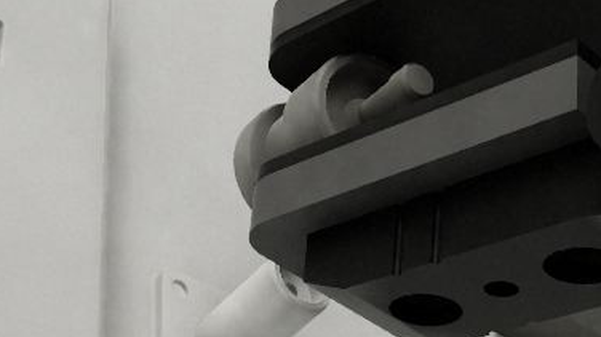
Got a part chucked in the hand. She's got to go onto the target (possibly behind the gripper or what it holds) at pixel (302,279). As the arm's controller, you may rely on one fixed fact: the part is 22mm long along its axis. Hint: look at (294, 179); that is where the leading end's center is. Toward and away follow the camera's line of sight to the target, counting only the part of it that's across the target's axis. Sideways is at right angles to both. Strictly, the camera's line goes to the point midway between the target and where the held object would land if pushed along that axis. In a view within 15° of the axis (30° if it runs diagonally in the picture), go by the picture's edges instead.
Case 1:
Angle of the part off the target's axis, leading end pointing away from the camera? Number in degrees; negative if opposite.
15
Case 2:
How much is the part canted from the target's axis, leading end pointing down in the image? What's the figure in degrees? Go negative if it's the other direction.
-4
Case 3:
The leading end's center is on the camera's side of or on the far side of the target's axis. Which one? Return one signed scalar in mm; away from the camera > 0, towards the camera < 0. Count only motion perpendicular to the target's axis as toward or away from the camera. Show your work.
Leading end at (294, 179), target at (302, 279)
Gap along the axis ≈ 13.2 mm
Pushed straight on, it lands at (220, 248)
Its miss has a component of 39.6 px towards the camera
Scale that way ≈ 5.49 px/mm
Offset = 39.6 / 5.49 = 7.2 mm
Final answer: -7.2
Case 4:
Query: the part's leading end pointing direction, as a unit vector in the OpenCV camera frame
[-0.44, 0.38, 0.81]
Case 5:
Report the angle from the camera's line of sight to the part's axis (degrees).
41°
